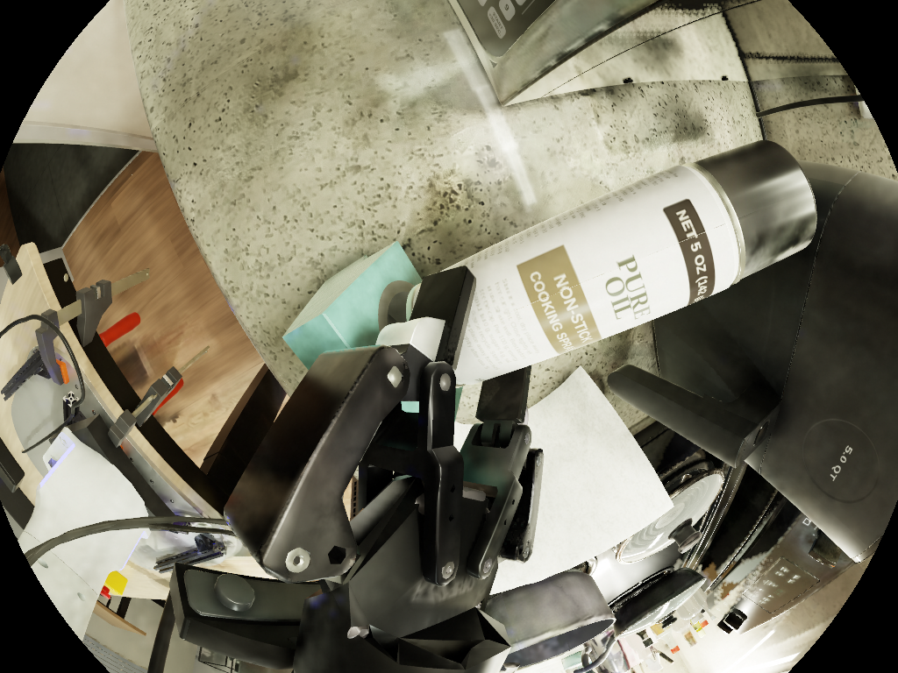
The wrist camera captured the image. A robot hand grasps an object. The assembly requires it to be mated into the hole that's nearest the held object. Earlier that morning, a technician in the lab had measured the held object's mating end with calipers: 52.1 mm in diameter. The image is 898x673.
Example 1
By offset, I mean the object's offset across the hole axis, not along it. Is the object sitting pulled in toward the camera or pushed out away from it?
Pulled in toward the camera, 7.1 mm.

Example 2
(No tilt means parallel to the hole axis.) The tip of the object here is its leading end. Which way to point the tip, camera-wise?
Toward the camera.
